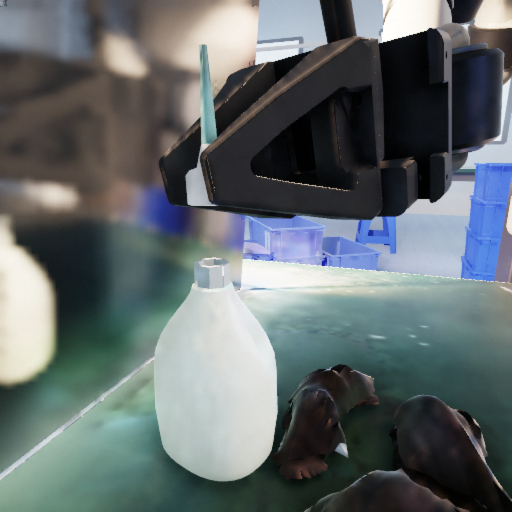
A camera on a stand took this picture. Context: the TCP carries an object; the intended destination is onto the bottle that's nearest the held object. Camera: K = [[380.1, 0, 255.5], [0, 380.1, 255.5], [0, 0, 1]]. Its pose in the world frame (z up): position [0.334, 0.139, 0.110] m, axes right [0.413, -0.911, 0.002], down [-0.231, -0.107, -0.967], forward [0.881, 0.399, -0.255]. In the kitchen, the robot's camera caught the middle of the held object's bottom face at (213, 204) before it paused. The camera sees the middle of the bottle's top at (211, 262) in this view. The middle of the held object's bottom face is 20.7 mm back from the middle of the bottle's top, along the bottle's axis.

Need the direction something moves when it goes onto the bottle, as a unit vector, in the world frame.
[0.00, 0.00, -1.00]
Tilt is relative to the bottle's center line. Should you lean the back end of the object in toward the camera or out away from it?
toward
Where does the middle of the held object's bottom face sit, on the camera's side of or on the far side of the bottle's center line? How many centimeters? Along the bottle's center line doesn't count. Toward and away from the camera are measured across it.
Camera's side, 0.5 cm
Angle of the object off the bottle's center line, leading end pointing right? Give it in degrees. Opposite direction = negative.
2
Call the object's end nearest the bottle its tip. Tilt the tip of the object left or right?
Left
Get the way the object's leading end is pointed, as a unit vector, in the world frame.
[-0.02, -0.06, -1.00]
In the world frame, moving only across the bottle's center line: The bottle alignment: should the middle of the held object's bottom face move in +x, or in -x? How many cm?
+x, 0.3 cm
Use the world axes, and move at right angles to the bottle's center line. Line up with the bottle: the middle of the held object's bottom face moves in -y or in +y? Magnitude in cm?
+y, 0.3 cm
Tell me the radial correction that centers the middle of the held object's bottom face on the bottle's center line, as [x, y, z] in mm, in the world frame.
[3.4, 3.3, 0.0]
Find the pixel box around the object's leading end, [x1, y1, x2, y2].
[187, 201, 238, 206]
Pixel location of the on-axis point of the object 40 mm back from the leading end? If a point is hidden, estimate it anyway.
(204, 69)
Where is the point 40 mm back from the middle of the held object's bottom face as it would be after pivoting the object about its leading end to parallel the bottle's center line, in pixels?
(209, 68)
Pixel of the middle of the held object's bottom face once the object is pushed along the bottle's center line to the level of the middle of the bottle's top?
(215, 265)
